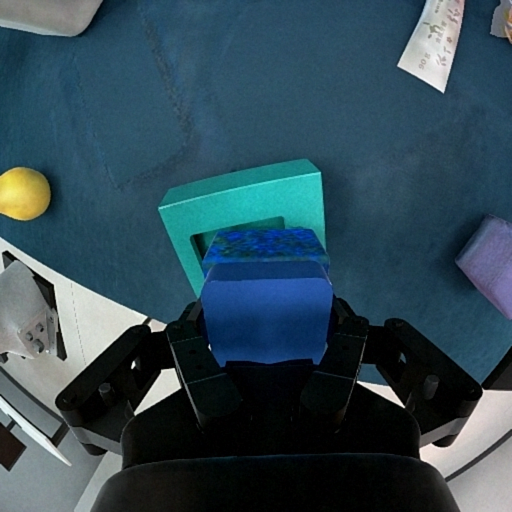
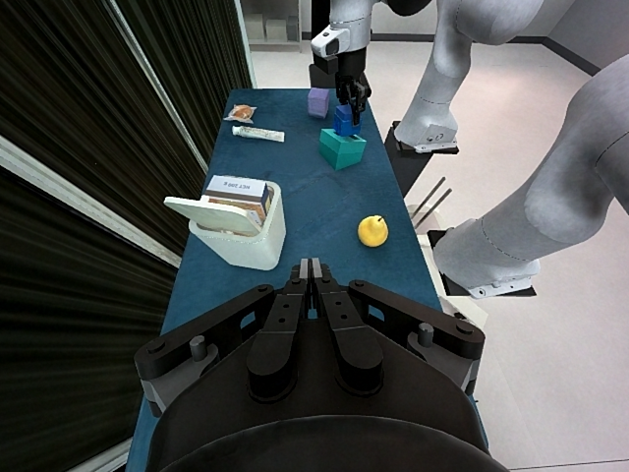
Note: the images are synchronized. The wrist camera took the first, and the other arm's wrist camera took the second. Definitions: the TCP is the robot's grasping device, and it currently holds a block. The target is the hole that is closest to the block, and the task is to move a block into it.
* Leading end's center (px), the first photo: (265, 274)
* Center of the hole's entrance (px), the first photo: (245, 264)
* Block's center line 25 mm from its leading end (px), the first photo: (266, 293)
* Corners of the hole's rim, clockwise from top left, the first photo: (188, 235), (284, 215), (294, 287), (215, 302)
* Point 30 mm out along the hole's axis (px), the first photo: (248, 293)
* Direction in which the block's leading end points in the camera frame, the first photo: [0.02, -0.41, 0.91]
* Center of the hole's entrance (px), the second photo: (346, 135)
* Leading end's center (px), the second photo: (346, 130)
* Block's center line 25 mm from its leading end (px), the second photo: (347, 122)
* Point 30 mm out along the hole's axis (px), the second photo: (349, 125)
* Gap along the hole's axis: 11 mm
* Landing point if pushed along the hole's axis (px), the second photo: (345, 134)
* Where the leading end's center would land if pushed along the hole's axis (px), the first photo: (264, 264)
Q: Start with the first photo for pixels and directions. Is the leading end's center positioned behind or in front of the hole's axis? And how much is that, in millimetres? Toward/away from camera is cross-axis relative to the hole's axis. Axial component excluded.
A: Behind, 2 mm
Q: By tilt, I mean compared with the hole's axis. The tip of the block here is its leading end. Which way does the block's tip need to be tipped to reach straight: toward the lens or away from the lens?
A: Toward the lens, by 12°.
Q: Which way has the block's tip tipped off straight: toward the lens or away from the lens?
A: Away from the lens, by 12°.
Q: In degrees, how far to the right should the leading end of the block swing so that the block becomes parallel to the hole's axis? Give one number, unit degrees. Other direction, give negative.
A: -4
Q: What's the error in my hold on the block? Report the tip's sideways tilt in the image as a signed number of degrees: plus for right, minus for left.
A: 4°
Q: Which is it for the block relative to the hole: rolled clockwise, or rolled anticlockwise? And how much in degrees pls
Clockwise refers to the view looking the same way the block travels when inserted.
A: Clockwise, 9 degrees
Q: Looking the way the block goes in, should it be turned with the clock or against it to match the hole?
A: Against it
